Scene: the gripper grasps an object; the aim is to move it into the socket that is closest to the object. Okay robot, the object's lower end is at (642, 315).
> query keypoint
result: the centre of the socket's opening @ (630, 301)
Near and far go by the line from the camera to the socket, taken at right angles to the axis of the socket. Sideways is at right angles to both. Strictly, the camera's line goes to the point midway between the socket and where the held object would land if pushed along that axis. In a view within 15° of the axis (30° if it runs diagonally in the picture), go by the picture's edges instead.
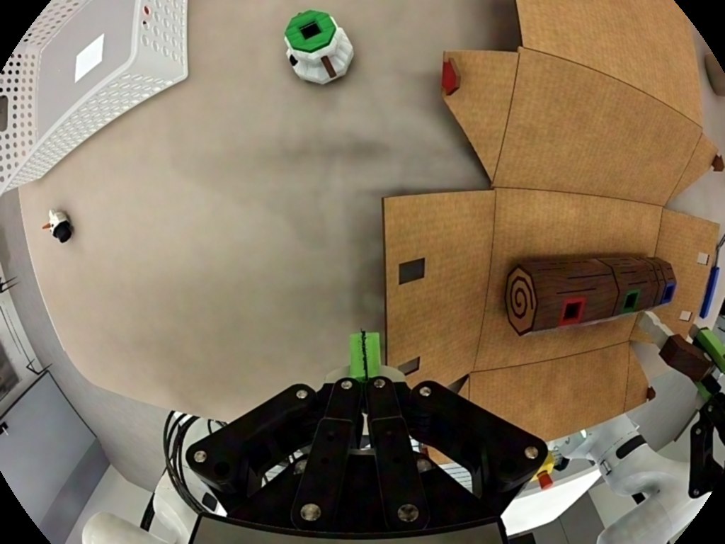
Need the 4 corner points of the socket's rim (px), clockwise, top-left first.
(628, 294), (637, 293), (632, 308), (623, 310)
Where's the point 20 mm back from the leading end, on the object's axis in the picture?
(657, 331)
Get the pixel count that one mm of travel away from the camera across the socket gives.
0.6
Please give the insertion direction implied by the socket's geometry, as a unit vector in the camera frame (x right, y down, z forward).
[0.02, -0.36, 0.93]
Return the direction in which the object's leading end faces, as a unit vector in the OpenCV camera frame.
[0.01, -0.48, 0.88]
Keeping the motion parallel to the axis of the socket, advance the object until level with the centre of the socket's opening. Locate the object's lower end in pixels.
(627, 304)
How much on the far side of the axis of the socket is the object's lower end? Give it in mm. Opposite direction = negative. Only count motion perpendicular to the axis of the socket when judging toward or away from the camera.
-3.0
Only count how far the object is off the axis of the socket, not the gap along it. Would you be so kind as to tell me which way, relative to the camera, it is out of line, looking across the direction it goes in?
Toward the camera
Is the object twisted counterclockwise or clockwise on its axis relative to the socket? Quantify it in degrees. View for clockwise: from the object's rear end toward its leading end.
Can't tell exactly from this view: somewhere between 32° clockwise and 2° clockwise. A closer look or another angle would help.
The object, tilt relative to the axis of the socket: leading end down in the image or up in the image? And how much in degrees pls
7° up
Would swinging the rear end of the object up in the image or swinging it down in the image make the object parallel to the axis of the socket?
up
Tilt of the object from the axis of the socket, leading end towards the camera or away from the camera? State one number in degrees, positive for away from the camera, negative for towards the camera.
-3
